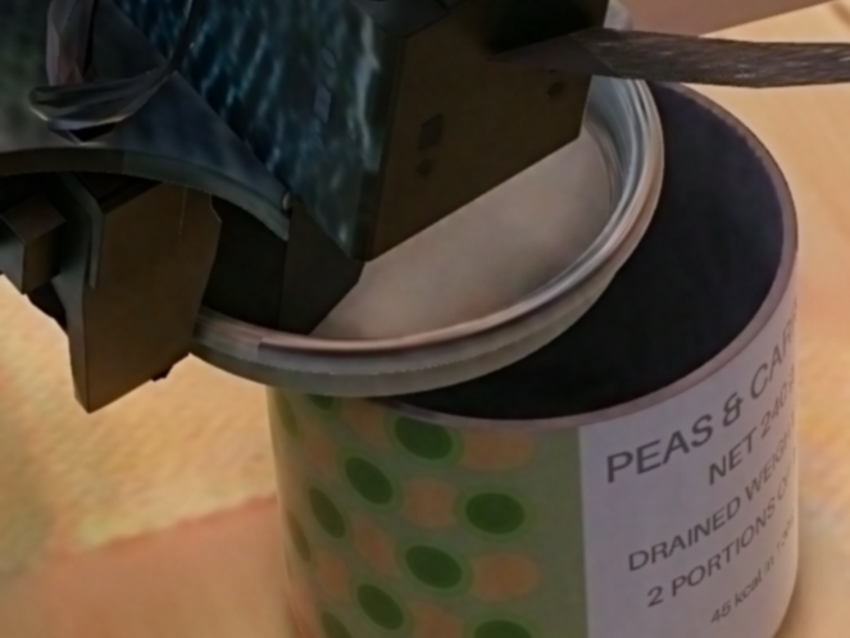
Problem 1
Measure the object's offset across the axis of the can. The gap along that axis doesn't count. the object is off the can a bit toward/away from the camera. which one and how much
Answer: toward, 10.2 mm
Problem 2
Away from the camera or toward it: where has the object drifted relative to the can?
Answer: Toward it
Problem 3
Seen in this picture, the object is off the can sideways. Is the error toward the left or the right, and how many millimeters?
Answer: Toward the left, 17.0 mm
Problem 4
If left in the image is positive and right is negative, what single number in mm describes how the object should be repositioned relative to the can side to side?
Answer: -17.0 mm
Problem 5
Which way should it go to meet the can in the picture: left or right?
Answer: Right
